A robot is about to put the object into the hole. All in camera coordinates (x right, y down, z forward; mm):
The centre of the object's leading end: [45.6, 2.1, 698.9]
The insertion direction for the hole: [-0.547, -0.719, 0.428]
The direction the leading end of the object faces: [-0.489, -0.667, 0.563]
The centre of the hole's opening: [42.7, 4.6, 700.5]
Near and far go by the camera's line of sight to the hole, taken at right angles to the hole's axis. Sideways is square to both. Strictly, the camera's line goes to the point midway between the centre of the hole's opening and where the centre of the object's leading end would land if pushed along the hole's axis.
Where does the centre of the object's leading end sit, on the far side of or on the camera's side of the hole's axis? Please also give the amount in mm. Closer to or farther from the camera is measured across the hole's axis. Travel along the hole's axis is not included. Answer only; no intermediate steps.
1.3 mm to the camera's side

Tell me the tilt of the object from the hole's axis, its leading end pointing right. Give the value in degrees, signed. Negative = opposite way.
0

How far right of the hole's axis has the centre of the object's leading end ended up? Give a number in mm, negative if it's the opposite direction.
3.9

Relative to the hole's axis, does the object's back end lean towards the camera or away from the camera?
towards
